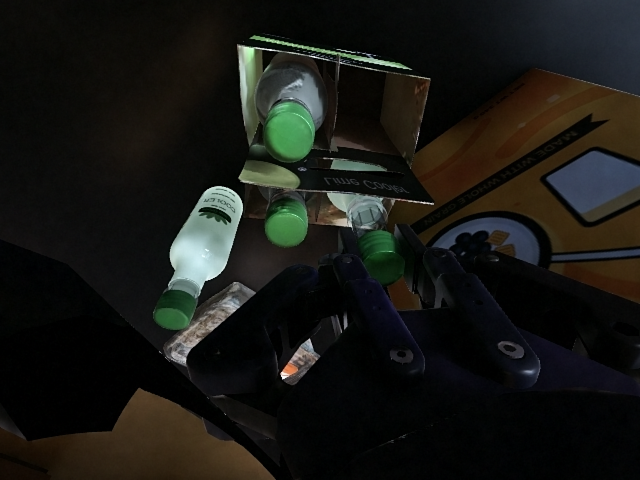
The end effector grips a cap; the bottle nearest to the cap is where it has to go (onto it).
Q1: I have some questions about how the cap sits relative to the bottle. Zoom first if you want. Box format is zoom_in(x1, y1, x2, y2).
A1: zoom_in(330, 190, 440, 300)
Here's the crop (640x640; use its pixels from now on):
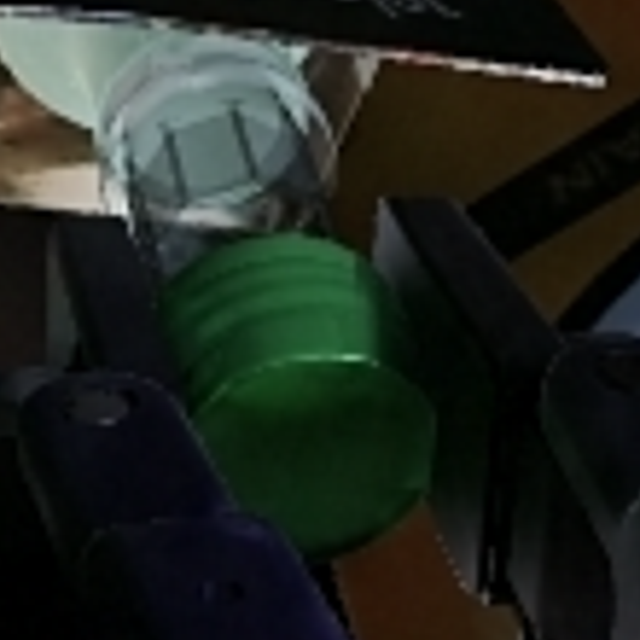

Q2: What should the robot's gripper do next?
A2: Shift the cap 3.6 mm farther from the camera. Then slide it straight on.
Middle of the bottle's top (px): [242, 259]
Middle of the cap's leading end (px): [262, 342]
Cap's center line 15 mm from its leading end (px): [296, 450]
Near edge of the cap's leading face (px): [231, 235]
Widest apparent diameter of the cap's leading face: 277 px
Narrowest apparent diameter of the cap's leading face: 211 px
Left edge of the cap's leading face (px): [128, 381]
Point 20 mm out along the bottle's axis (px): [278, 382]
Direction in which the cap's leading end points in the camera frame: [-0.06, -0.60, 0.80]
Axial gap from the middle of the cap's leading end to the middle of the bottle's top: 18.2 mm
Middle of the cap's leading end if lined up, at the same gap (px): [275, 370]
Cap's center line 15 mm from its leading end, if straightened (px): [293, 448]
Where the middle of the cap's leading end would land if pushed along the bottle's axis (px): [230, 232]
